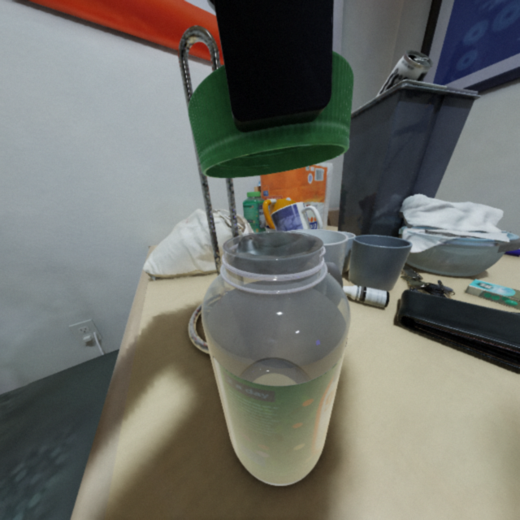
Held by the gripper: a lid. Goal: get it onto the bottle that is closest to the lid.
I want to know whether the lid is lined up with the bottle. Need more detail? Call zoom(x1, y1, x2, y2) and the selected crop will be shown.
zoom(160, 80, 400, 320)
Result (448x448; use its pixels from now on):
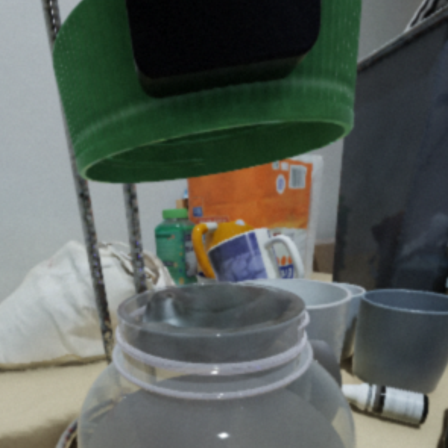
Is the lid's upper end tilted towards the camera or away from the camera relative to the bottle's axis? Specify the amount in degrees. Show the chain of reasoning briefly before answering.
If it were straight, the lid would be seen about 99° from end-on
It's seen about 98° from end-on
Its upper end leans 99 - 98 = 1° towards the camera, so its leading end points away from the camera
Answer: towards, 1 deg
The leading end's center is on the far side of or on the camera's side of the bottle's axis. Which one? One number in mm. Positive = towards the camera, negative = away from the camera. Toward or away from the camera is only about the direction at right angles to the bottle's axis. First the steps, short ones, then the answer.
Leading end at (208, 161), bottle at (208, 300)
Gap along the axis ≈ 32.9 mm
Pushed straight on, it lands at (211, 298)
Its miss has a component of 2.3 px away from the camera
Scale that way ≈ 0.96 px/mm
Offset = 2.3 / 0.96 = 2.4 mm
Answer: -2.4
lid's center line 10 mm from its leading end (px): (203, 109)
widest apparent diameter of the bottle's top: 189 px
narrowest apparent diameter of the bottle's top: 53 px
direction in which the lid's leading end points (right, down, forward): [0.13, 0.91, 0.38]
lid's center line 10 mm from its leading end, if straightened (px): (207, 109)
